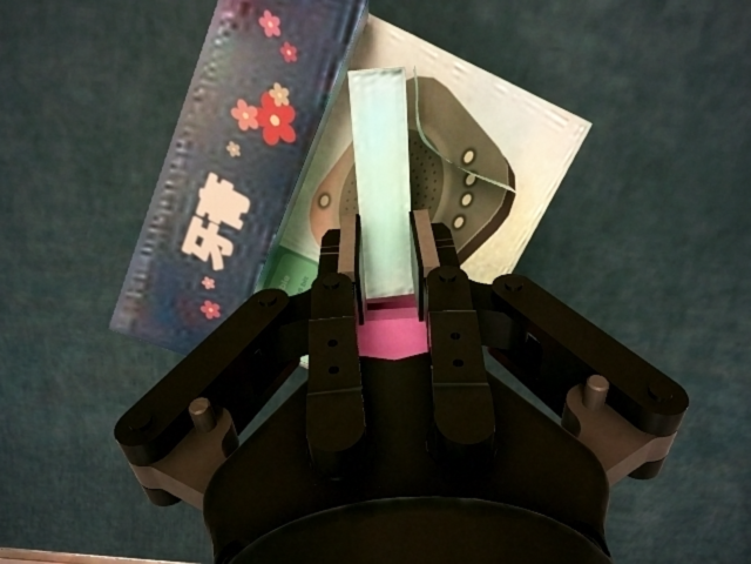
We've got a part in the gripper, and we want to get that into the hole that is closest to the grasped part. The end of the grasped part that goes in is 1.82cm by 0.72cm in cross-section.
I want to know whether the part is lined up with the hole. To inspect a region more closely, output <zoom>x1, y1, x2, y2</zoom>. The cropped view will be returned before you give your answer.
<zoom>230, 80, 500, 350</zoom>
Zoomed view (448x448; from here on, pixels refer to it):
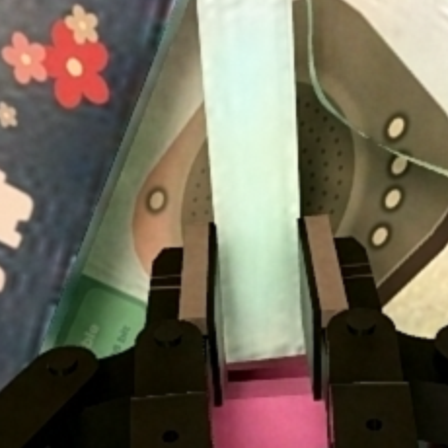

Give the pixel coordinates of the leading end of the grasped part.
(264, 354)

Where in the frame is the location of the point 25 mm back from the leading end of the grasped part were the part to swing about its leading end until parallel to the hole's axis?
(258, 246)

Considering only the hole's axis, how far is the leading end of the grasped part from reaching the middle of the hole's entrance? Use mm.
6.9 mm

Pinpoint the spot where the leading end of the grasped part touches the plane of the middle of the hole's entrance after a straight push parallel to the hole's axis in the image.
(266, 383)

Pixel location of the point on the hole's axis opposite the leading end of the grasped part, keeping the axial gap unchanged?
(267, 345)

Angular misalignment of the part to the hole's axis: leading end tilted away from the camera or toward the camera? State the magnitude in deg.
6° away

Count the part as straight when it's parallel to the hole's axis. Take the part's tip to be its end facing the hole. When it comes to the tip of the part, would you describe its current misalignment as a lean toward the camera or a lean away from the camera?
Away

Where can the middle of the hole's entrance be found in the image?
(268, 373)

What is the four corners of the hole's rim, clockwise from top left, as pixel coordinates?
(227, 370), (308, 365), (311, 376), (227, 382)

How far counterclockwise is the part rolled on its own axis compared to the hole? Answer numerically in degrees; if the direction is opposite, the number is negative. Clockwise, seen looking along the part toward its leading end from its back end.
+1

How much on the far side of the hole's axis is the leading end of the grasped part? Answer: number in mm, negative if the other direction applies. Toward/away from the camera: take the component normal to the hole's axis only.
-7.2
